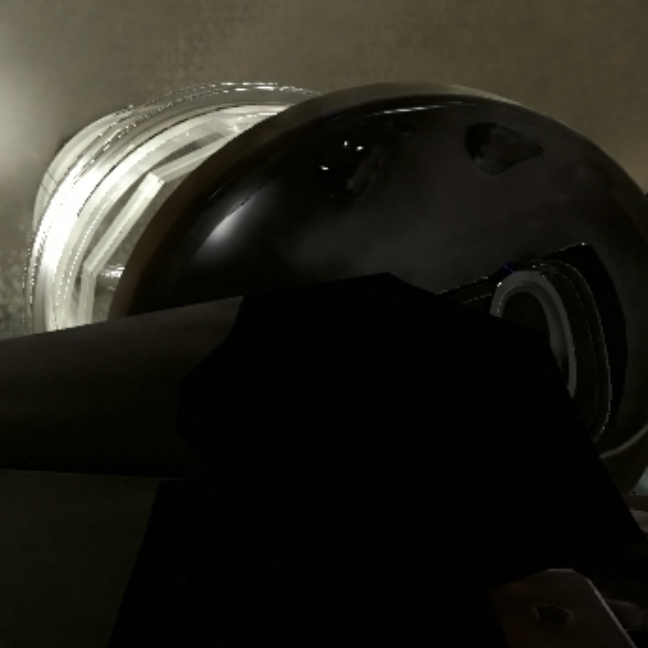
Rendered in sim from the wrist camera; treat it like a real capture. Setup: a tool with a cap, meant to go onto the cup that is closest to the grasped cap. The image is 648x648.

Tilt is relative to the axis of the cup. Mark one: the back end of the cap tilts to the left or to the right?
left
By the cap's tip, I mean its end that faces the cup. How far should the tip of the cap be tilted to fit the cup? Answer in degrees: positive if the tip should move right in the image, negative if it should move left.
-2°
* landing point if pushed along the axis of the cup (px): [315, 318]
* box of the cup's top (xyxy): [79, 129, 497, 541]
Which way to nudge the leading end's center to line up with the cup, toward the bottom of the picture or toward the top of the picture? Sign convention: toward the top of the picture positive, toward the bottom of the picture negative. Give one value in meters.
-0.006
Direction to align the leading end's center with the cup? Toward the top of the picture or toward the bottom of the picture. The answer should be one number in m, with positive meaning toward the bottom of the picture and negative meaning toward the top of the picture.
+0.006
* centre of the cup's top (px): [291, 345]
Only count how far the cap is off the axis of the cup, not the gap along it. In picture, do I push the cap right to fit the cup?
No
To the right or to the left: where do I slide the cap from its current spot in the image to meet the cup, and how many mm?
To the left, 5 mm
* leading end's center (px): [375, 361]
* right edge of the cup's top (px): [497, 339]
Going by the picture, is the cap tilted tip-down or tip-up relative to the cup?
tip-up
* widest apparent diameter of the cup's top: 433 px
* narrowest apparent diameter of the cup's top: 396 px
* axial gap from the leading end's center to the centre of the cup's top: 0.031 m
